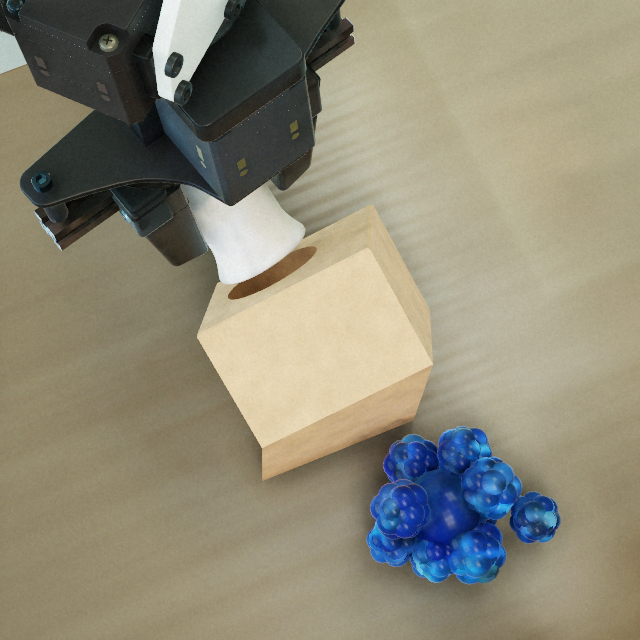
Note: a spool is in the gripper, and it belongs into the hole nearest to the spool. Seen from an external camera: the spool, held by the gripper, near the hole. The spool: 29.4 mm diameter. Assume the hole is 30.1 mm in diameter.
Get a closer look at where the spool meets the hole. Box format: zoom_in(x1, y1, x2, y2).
zoom_in(200, 160, 350, 310)
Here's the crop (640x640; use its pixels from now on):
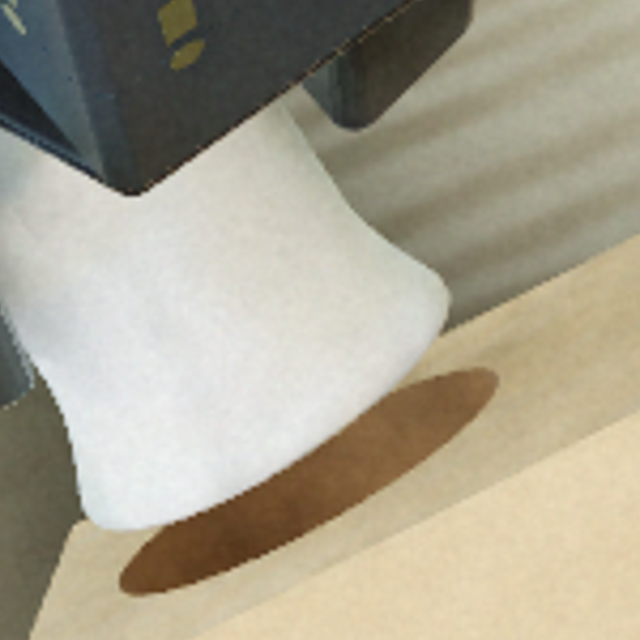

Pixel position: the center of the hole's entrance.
(308, 480)

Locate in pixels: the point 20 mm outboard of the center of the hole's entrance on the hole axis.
(167, 232)

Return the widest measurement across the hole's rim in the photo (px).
434 px

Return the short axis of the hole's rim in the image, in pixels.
89 px

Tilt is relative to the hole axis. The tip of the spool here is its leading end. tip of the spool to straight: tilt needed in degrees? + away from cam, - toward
-5°

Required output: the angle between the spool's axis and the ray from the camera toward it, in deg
74 degrees

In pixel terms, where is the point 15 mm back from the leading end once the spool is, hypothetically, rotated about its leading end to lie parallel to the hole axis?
(165, 221)

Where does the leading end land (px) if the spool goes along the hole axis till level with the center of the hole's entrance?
(308, 473)

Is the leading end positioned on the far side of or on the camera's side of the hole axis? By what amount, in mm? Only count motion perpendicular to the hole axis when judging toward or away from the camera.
Far side, 2 mm

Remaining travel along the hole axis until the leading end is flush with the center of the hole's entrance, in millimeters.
5 mm

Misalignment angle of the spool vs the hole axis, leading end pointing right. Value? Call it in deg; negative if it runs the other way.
3

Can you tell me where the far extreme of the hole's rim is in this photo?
(287, 443)

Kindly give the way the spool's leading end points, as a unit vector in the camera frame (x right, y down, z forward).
[0.51, 0.79, 0.33]

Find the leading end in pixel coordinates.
(271, 407)
